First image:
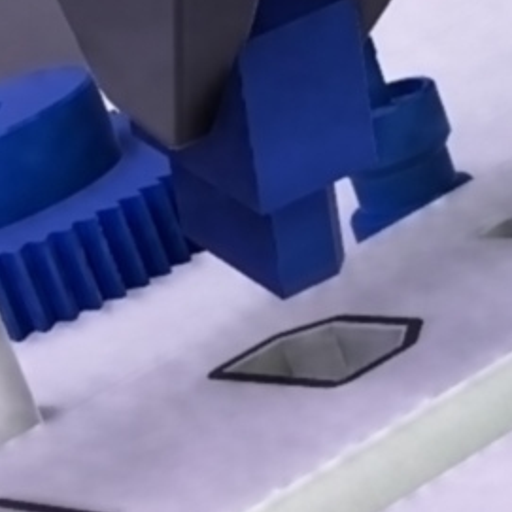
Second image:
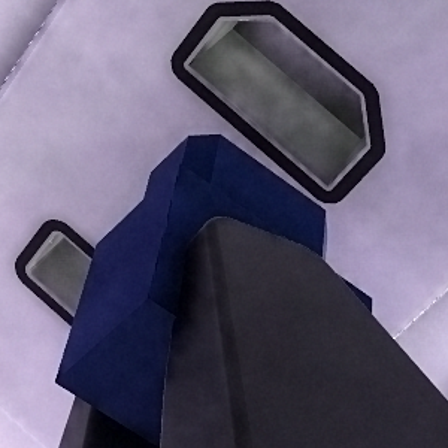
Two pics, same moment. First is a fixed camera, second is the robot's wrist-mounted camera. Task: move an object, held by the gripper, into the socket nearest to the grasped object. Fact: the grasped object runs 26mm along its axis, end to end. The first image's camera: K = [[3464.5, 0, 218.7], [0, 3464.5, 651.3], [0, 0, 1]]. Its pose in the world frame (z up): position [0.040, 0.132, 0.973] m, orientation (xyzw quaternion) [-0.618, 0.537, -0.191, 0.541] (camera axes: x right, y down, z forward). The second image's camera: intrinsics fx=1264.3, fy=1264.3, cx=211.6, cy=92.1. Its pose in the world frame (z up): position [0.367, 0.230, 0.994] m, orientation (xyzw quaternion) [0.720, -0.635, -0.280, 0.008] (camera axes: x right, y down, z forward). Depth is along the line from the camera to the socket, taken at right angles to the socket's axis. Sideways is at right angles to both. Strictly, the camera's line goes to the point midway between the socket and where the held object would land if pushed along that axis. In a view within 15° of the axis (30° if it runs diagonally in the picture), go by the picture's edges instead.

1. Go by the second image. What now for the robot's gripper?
Swing the object's tail end 18.9° left, pivoting on its leading end. Move the object 3.8 mm left and 4.2 mm to the near side. Then push it straight in.
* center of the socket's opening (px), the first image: [325, 349]
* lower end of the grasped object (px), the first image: [268, 249]
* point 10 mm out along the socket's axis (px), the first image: [288, 249]
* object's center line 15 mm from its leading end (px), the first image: [244, 99]
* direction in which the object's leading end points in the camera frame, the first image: [0.14, 0.80, 0.59]
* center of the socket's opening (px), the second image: [285, 92]
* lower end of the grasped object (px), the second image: [246, 197]
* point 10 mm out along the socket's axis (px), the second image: [248, 132]
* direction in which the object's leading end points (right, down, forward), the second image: [0.12, -0.55, 0.82]
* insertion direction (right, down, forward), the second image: [0.39, -0.37, 0.84]
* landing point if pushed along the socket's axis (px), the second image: [290, 145]
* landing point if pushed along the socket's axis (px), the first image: [313, 371]
